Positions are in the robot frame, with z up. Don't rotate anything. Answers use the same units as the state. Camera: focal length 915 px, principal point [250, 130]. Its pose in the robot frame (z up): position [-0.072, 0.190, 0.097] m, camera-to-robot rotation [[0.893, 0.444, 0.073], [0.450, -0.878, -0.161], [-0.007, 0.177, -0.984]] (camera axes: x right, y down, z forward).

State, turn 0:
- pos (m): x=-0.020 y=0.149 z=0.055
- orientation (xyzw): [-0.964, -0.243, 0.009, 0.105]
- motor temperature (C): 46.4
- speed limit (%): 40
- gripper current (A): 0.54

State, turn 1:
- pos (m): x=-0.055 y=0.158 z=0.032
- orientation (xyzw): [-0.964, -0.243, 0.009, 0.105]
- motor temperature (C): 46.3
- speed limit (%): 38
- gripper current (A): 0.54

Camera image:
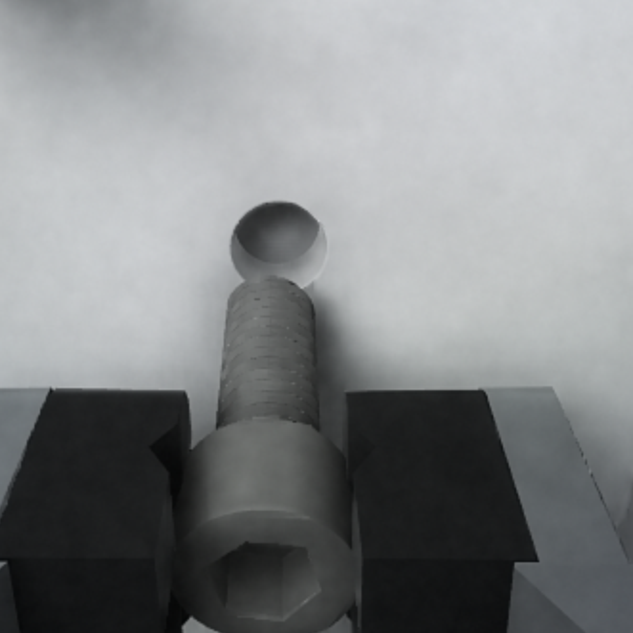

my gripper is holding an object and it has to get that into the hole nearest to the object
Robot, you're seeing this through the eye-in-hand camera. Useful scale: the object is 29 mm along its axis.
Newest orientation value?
[-0.964, -0.243, 0.009, 0.105]
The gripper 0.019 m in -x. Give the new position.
x=-0.074 y=0.158 z=0.032
